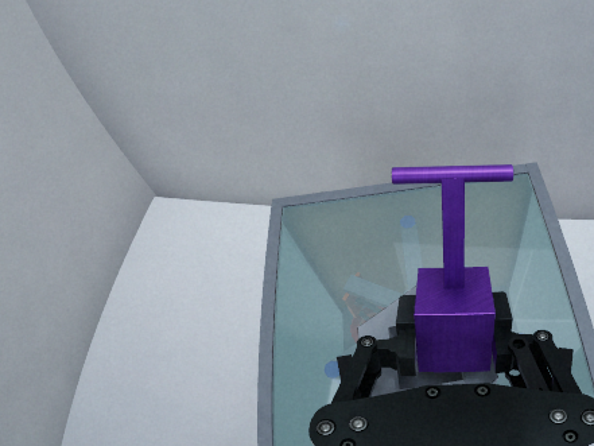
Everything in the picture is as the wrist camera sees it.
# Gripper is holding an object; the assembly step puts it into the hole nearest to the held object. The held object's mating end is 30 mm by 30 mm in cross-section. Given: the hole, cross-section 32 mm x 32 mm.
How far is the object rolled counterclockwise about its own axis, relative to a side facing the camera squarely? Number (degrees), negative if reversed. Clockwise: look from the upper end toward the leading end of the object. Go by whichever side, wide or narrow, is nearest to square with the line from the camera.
1
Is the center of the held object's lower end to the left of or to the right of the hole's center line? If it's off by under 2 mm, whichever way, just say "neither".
Right
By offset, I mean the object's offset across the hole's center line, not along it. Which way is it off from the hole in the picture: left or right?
Right
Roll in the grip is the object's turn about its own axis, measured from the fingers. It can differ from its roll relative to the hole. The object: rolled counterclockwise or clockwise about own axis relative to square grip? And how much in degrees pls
1 deg clockwise
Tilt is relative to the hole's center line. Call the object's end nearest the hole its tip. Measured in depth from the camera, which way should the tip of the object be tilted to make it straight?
Away from the camera
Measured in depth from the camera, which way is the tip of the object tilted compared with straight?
Toward the camera
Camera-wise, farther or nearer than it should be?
Nearer
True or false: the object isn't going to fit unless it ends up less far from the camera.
False
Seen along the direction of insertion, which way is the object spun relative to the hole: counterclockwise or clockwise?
It's spun clockwise.
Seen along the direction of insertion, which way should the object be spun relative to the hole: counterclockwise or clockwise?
It should be spun counterclockwise.
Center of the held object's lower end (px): (454, 347)
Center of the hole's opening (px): (425, 353)
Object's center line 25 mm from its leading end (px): (454, 305)
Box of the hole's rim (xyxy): [388, 317, 464, 390]
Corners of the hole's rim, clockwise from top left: (388, 327), (452, 317), (464, 379), (395, 390)
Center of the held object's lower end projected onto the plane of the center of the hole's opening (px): (454, 353)
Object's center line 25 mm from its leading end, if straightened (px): (453, 330)
